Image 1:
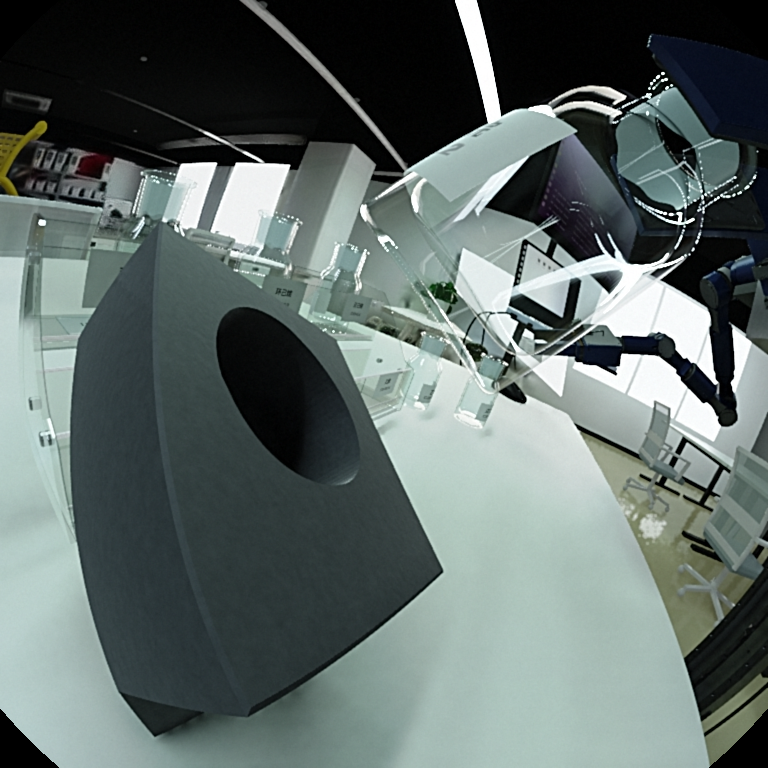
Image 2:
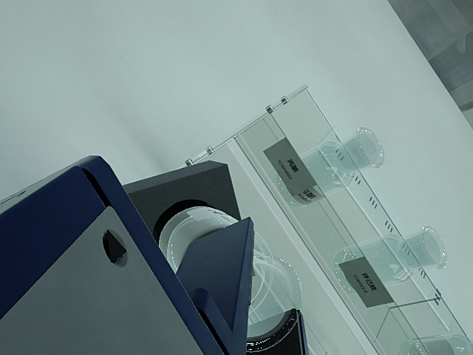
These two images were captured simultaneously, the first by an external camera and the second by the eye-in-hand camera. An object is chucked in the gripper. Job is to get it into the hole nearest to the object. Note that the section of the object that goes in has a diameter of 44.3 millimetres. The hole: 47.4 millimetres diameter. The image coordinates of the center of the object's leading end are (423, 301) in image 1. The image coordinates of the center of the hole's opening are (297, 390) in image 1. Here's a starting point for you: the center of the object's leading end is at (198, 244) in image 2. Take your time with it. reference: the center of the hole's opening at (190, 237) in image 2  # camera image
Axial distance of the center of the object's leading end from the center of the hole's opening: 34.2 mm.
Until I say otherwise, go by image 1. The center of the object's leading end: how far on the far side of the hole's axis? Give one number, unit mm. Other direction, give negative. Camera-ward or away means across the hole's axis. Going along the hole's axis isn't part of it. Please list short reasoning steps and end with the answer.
Image 1: leading end at (423, 301), hole at (297, 390)
Image 2: leading end at (198, 244), hole at (190, 237)
Let g be the gap along the axis, d the offset away from image 1's camera, and s the offset downward in image 1
s ≈ -0.4 mm
In image 1 it looks 28.5 mm out along the axis: 0.9 g + 0.44 d = 28.5
In image 2 it looks 5.9 mm out along the axis: 0.31 g + 0.94 d + 0.09 s = 5.9
Solving: g = 34.1 mm, d = -4.9 mm
So: -4.9
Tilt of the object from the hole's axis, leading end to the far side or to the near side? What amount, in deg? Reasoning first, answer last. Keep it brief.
If it were straight, the object would be seen about 90° from end-on
It's seen about 90° from end-on
Its back end leans 90 - 90 = 0°
So: 0 degrees
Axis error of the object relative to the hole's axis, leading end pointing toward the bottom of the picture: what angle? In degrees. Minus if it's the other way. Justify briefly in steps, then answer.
Leading end at (423, 301)
50 mm back along its center line: (614, 183)
If it were straight, that would be at (614, 183)
The difference has a component of 0.5 px toward the top of the picture
At about 4.75 px/mm, that's 0.5 / 4.75 = 0.1 mm
Its back end leans asin(0.1 / 50) = 0° that way
So: 0
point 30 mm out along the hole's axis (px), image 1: (407, 314)
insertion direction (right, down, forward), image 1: [-0.82, 0.53, 0.23]
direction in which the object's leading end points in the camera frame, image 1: [-0.82, 0.53, 0.23]
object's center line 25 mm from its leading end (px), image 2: (210, 256)
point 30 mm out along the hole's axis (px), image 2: (202, 249)
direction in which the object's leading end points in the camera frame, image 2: [-0.32, -0.09, 0.94]
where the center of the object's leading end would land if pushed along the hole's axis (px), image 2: (184, 231)
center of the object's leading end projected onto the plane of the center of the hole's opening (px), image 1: (288, 395)
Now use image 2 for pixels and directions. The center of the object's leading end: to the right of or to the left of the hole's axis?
left
